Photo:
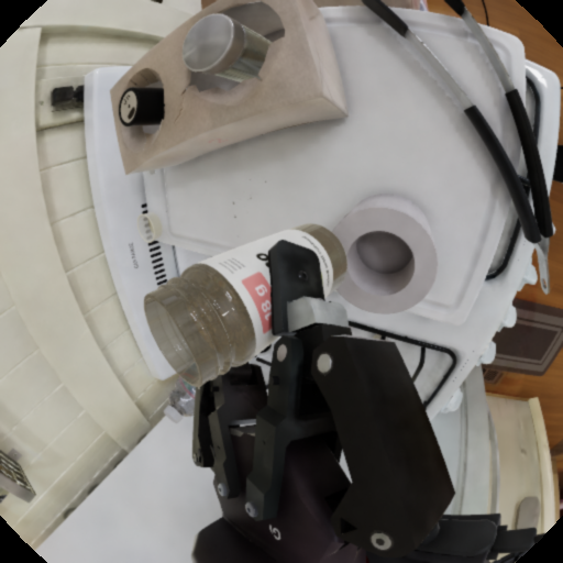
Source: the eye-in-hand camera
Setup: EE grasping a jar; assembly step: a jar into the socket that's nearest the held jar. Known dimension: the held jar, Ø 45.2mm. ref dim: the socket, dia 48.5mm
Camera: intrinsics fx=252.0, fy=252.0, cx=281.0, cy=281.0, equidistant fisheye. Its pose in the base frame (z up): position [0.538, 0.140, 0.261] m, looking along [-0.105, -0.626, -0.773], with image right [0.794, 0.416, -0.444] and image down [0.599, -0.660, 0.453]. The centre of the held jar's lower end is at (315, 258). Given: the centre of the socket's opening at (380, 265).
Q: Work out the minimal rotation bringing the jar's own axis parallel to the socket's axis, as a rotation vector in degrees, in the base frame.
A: [-3, 11, 0]

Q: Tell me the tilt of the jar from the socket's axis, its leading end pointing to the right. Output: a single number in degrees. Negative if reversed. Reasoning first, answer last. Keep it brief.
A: Leading end at (315, 258)
50 mm back along its center line: (261, 289)
If it were straight, that would be at (279, 300)
The difference has a component of 21.2 px to the left
At about 2.1 px/mm, that's 21.2 / 2.1 = 10.1 mm
Its tail end leans asin(10.1 / 50) = 12° that way, so its leading end points to the right
Answer: 12

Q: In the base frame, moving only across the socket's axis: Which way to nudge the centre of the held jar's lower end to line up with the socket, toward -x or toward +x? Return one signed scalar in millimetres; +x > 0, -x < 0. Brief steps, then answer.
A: Move to the right ≈ 39.0 mm, along [0.99, 0.15, 0.00]
Move further from the camera ≈ -5.9 mm, along [0.15, -0.99, 0.00]
x: 39.0 × 0.99 + -5.9 × 0.15 = 37.7 mm
Answer: 37.7

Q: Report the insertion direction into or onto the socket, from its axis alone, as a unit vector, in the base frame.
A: [0.00, 0.00, -1.00]

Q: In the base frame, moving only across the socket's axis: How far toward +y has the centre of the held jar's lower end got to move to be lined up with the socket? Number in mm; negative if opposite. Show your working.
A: Move to the right ≈ 39.0 mm, along [0.99, 0.15, 0.00]
Move further from the camera ≈ -5.9 mm, along [0.15, -0.99, 0.00]
y: 39.0 × 0.15 + -5.9 × -0.99 = 11.7 mm
Answer: 11.7

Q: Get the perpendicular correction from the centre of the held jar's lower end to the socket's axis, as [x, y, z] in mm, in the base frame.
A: [37.7, 11.7, 0.0]
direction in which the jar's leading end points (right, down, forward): [0.61, -0.36, 0.70]
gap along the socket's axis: 26.5 mm
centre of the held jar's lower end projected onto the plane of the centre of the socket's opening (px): (328, 244)
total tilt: 12°
